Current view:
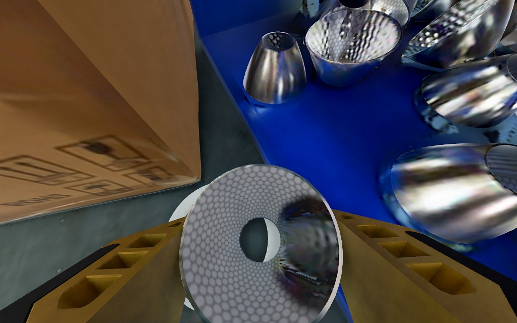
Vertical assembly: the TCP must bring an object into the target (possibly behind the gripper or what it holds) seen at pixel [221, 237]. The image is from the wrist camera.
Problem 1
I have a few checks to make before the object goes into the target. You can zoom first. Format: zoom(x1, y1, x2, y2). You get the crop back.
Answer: zoom(50, 13, 360, 323)
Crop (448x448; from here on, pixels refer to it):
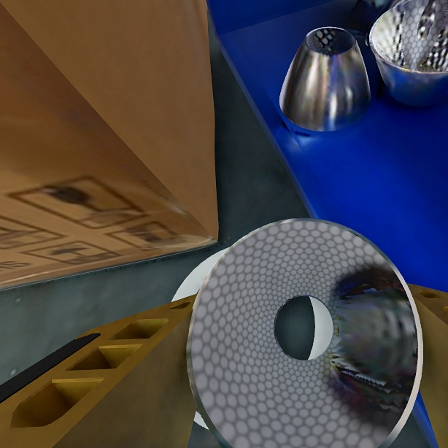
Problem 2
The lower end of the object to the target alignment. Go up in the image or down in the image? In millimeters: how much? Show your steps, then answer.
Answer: Leading end at [303, 326], target at [248, 324]
Gap along the axis ≈ 4.9 mm
Pushed straight in, it lands at [303, 326]
Its miss has a component of 1.6 px down in the image
Scale that way ≈ 2.13 px/mm
Offset = 1.6 / 2.13 = 0.8 mm
Answer: 0.8 mm up
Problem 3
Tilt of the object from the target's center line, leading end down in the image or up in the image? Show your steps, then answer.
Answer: Leading end at [303, 326]
30 mm back along its center line: [304, 322]
If it were straight, that would be at [304, 327]
The difference has a component of 4.6 px up in the image
At about 2.89 px/mm, that's 4.6 / 2.89 = 1.6 mm
Its tail end leans asin(1.6 / 30) = 3° that way, so its leading end points down in the image
Answer: down
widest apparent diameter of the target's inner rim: 159 px
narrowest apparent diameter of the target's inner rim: 137 px
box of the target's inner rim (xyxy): [177, 256, 317, 411]
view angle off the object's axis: 2°
